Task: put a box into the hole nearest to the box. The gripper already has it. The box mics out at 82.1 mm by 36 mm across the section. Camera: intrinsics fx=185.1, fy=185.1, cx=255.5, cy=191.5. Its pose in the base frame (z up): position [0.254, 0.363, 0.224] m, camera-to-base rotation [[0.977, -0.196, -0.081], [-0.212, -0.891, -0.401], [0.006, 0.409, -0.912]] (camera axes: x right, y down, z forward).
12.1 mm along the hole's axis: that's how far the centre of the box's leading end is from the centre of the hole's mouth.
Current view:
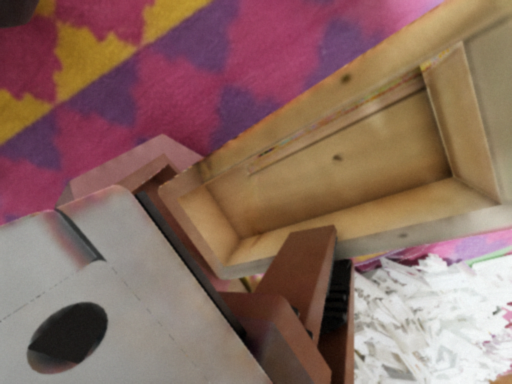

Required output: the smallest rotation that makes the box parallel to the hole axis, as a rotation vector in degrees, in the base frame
[1, -5, 1]
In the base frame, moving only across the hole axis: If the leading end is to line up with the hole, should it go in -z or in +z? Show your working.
Move down in the image ≈ -9.9 mm, along [0.18, -0.90, 0.41]
Move away from the camera ≈ 0.4 mm, along [0.48, -0.28, -0.83]
z: -9.9 × 0.41 + 0.4 × -0.83 = -4.4 mm
Answer: -z
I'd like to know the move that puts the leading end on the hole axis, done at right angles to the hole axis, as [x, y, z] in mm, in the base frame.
[-1.6, 8.8, -4.4]
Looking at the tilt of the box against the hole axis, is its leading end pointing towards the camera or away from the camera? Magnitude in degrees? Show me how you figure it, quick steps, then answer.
If it were straight, the box would be seen about 38° from end-on
It's seen about 44° from end-on
Its tail end leans 44 - 38 = 6° away from the camera, so its leading end points towards the camera
Answer: 6 degrees towards
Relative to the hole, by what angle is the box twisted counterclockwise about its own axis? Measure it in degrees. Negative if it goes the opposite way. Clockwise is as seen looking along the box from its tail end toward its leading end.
-10
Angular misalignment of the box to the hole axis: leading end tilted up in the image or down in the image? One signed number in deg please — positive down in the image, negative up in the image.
1
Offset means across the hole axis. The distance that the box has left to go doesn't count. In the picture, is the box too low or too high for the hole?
It's too low in the picture.
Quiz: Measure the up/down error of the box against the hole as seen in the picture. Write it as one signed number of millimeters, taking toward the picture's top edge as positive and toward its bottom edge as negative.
-9.9 mm
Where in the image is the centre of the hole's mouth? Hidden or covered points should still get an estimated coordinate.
(190, 216)
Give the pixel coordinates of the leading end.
(203, 224)
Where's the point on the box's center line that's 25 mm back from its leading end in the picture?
(226, 215)
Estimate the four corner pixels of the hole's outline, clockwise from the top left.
(129, 192), (168, 163), (232, 233), (213, 269)
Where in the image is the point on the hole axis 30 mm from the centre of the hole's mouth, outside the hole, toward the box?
(214, 206)
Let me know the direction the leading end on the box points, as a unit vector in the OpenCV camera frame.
[-0.81, 0.35, 0.47]
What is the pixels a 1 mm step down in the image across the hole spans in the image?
1.2
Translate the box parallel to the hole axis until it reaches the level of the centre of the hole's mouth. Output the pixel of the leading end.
(194, 228)
